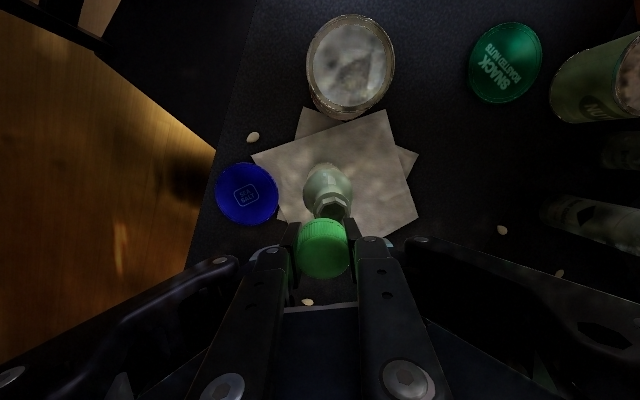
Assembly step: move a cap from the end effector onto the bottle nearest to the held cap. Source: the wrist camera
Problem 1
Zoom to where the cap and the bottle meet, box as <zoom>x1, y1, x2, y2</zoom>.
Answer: <zoom>270, 170, 370, 270</zoom>
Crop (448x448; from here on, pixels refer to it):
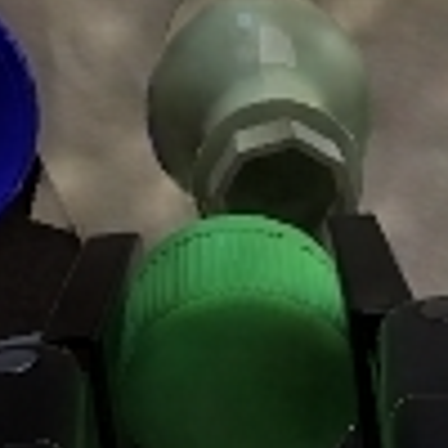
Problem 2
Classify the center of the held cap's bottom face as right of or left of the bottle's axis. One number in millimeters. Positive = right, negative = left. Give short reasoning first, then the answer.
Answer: Leading end at (236, 313), bottle at (284, 209)
Gap along the axis ≈ 23.5 mm
Pushed straight on, it lands at (234, 244)
Its miss has a component of 53.7 px left
Scale that way ≈ 7.15 px/mm
Offset = 53.7 / 7.15 = 7.5 mm
Answer: -7.5
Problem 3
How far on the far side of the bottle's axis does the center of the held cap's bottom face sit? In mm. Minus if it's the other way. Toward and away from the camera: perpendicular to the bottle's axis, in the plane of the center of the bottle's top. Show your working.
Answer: Leading end at (236, 313), bottle at (284, 209)
Gap along the axis ≈ 23.5 mm
Pushed straight on, it lands at (234, 244)
Its miss has a component of 29.4 px away from the camera
Scale that way ≈ 6.79 px/mm
Offset = 29.4 / 6.79 = 4.3 mm
Answer: 4.3
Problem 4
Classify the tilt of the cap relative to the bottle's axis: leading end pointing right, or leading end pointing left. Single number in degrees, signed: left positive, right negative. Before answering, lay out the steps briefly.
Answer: Leading end at (236, 313)
10 mm back along its center line: (239, 364)
If it were straight, that would be at (237, 351)
The difference has a component of 0.1 px right
At about 9.27 px/mm, that's 0.1 / 9.27 = 0.0 mm
Its tail end leans asin(0.0 / 10) = 0° that way
Answer: 0
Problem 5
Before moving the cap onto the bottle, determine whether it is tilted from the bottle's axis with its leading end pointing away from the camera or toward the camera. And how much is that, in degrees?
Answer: toward, 9°
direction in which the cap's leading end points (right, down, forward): [-0.02, -0.38, 0.92]
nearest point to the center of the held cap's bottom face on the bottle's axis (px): (297, 272)
